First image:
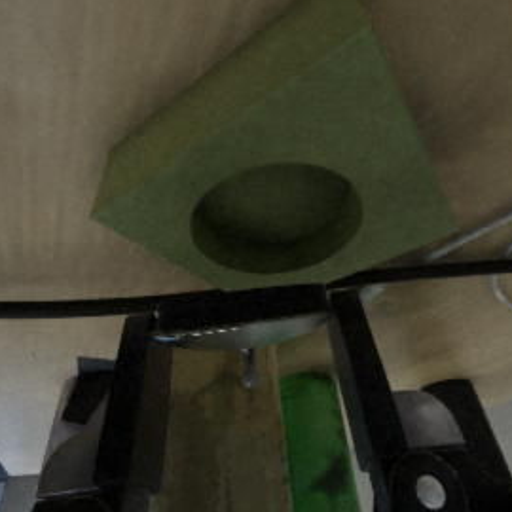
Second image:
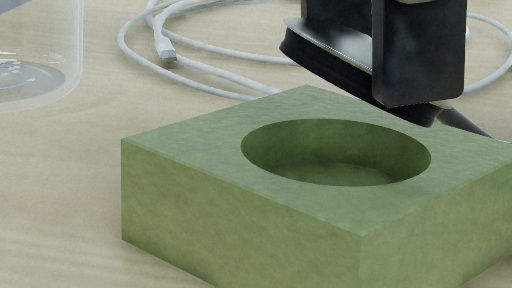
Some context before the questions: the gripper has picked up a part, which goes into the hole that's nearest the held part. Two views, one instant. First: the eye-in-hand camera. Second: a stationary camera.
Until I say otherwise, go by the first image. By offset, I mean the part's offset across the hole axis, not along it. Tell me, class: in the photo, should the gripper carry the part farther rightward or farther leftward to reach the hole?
It should carry it farther rightward.

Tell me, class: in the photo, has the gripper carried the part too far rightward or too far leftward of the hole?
It has carried it too far leftward.

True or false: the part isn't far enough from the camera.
True

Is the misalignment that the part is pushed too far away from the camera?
No

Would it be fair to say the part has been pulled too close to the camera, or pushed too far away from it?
pulled

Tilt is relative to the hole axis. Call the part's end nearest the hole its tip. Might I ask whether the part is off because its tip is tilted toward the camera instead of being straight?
Yes
